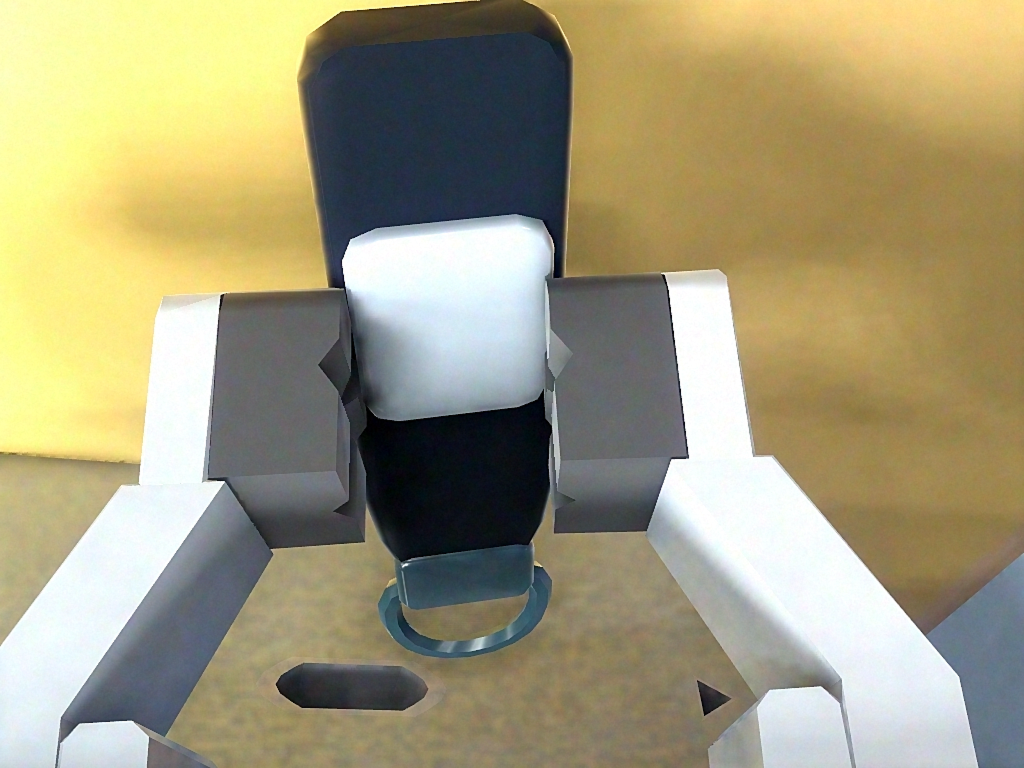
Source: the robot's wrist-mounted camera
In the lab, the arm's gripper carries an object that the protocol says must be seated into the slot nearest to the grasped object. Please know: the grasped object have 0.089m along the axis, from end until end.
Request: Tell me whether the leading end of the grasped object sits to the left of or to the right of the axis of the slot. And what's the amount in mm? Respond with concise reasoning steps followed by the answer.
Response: Leading end at (468, 651), slot at (353, 686)
Gap along the axis ≈ 21.9 mm
Pushed straight in, it lands at (438, 726)
Its miss has a component of 93.6 px to the right
Scale that way ≈ 7.01 px/mm
Offset = 93.6 / 7.01 = 13.4 mm
Final answer: Right, 13.4 mm
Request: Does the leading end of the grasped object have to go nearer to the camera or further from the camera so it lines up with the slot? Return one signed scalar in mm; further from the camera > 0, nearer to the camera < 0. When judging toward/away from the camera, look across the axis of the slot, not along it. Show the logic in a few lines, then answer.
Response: Leading end at (468, 651), slot at (353, 686)
Gap along the axis ≈ 21.9 mm
Pushed straight in, it lands at (438, 726)
Its miss has a component of 11.6 px nearer to the camera
Scale that way ≈ 6.5 px/mm
Offset = 11.6 / 6.5 = 1.8 mm
Final answer: 1.8
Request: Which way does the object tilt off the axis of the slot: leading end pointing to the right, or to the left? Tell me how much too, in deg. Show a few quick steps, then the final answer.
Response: Leading end at (468, 651)
50 mm back along its center line: (454, 395)
If it were straight, that would be at (571, 396)
The difference has a component of 111.8 px to the left
At about 10.42 px/mm, that's 111.8 / 10.42 = 10.7 mm
Its back end leans asin(10.7 / 50) = 12° that way, so its leading end points to the right
Final answer: Right, 12 degrees
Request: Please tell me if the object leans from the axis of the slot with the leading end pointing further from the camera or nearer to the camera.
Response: Further
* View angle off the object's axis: 28 degrees
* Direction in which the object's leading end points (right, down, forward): [0.00, 0.66, 0.75]
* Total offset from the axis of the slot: 13.5 mm
